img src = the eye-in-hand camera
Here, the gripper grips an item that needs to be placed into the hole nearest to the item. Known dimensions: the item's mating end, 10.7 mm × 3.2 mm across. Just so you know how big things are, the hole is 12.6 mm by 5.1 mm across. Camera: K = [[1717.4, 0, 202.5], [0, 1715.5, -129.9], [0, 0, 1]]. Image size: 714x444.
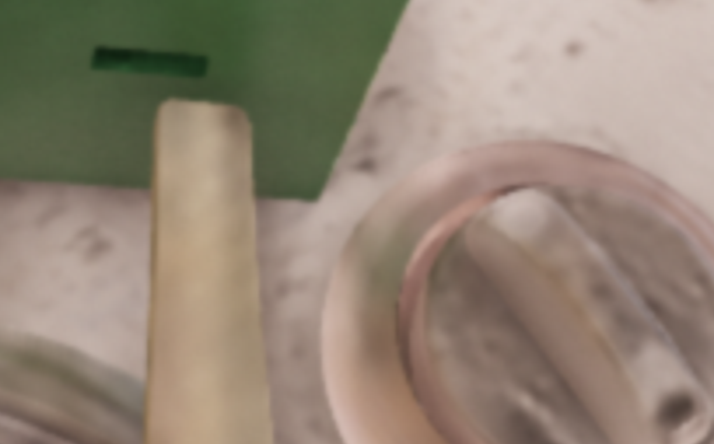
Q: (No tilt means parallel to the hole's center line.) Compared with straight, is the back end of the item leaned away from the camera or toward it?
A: Toward the camera
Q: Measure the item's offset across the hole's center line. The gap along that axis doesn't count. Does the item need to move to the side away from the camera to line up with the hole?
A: No
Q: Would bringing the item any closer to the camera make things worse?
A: No
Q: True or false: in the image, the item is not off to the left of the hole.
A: True
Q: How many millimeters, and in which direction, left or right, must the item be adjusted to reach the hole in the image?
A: 6 mm, left
